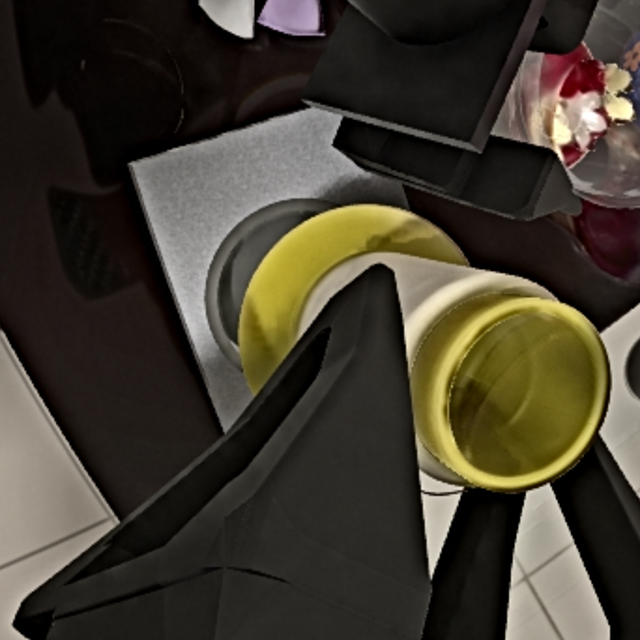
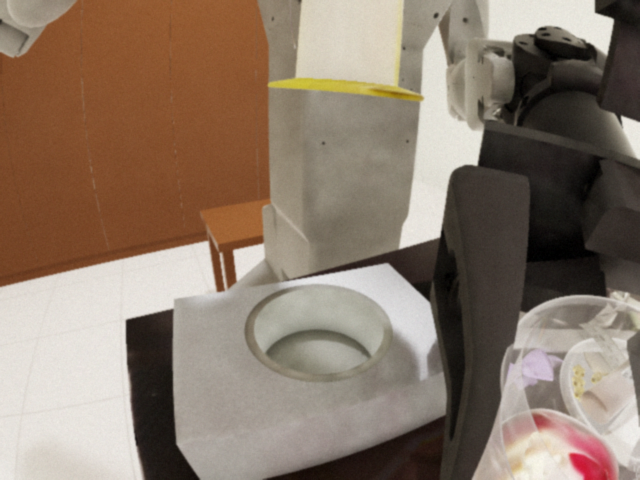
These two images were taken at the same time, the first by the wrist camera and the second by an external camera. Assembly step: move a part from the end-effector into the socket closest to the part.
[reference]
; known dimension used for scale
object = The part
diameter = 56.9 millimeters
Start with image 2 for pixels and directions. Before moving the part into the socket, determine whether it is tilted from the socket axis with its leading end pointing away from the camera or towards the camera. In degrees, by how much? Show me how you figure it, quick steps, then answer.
If it were straight, the part would be seen about 91° from end-on
It's seen about 89° from end-on
Its tail end leans 91 - 89 = 2° towards the camera, so its leading end points away from the camera
Final answer: Away, 2°
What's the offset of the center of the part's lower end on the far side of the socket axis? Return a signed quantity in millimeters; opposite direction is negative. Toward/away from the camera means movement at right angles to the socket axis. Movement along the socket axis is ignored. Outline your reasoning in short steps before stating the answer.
Image 2: leading end at [345, 91], socket at [318, 324]
Image 1: leading end at [366, 331], socket at [304, 296]
Let g be the gap along the axis, d the offset away from image 2's camera, and s the offset to the right in image 2
s ≈ 7.3 mm
In image 2 it looks 81.0 mm out along the axis: 0.75 g + 0.66 d - 0.02 s = 81.0
In image 1 it looks 15.6 mm out along the axis: 0.29 g - 0.83 d - 0.48 s = 15.6
Solving: g = 98.2 mm, d = 11.3 mm
Final answer: 11.3
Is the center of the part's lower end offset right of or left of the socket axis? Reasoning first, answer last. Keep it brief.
Leading end at [345, 91], socket at [318, 324]
Gap along the axis ≈ 97.8 mm
Pushed straight in, it lands at [335, 310]
Its miss has a component of 15.7 px right
Scale that way ≈ 2.15 px/mm
Offset = 15.7 / 2.15 = 7.3 mm
Final answer: Right
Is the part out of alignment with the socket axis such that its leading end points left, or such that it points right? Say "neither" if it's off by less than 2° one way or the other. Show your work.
Leading end at [345, 91]
30 mm back along its center line: [352, 14]
If it were straight, that would be at [348, 14]
The difference has a component of 4.5 px right
At about 2.79 px/mm, that's 4.5 / 2.79 = 1.6 mm
Its tail end leans asin(1.6 / 30) = 3° that way, so its leading end points left
Final answer: Left
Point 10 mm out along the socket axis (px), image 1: [311, 301]
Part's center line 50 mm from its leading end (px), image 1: [469, 371]
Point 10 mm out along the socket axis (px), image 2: [319, 307]
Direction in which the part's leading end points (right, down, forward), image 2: [-0.07, 0.89, 0.46]
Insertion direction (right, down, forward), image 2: [-0.02, 0.90, 0.44]
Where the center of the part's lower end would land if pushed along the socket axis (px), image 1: [273, 273]
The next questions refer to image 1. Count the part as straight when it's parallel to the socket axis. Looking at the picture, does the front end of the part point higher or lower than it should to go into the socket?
lower
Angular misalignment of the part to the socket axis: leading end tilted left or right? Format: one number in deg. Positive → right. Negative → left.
-2
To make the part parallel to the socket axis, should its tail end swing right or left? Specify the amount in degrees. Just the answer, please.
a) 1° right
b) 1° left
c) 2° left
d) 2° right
c
